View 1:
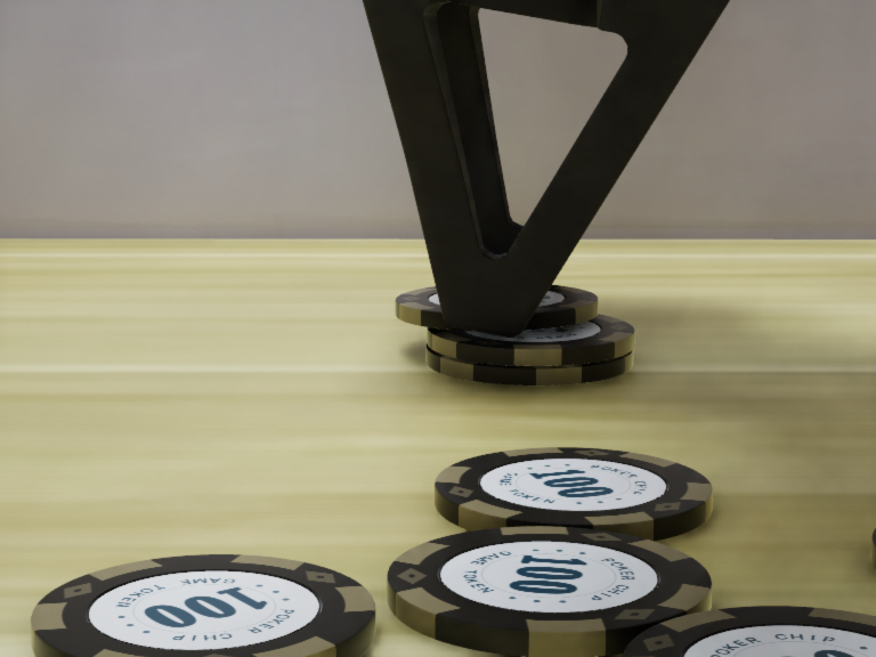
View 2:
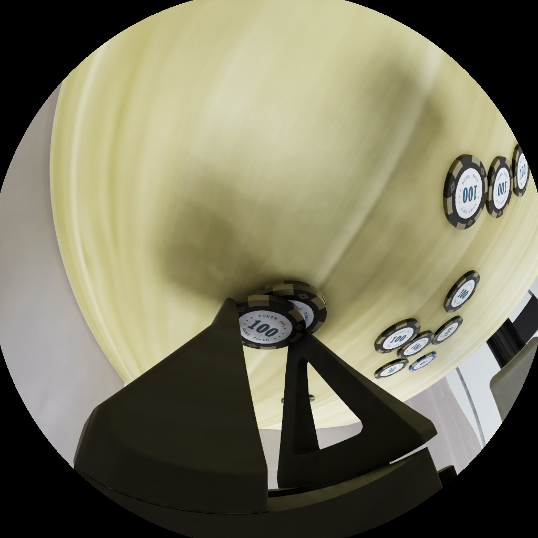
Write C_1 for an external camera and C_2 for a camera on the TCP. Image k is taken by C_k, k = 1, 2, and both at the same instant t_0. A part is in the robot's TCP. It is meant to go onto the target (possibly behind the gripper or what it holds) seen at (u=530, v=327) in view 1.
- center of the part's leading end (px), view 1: [496, 313]
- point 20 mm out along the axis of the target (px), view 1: [532, 224]
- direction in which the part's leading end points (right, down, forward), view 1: [0.01, 0.98, 0.17]
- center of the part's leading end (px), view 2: [264, 323]
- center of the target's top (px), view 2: [286, 319]
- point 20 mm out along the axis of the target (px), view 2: [289, 355]
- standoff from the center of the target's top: 0.8 mm
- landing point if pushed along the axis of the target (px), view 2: [264, 322]
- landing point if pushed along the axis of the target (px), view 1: [496, 317]
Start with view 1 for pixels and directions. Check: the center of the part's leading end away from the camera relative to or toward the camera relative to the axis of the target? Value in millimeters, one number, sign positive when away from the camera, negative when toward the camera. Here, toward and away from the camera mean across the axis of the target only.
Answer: 8.8
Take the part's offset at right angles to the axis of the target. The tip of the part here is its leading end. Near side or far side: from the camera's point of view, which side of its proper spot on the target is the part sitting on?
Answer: Far side
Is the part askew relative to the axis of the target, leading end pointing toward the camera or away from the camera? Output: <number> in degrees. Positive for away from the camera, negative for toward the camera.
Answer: -1
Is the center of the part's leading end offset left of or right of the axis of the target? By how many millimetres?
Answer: left, 6.7 mm
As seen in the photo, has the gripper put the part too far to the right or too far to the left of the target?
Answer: It has put it too far to the left.
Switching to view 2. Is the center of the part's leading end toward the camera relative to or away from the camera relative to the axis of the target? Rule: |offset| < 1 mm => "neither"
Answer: away
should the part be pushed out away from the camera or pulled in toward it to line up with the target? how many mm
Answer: pulled in toward the camera, 1.8 mm
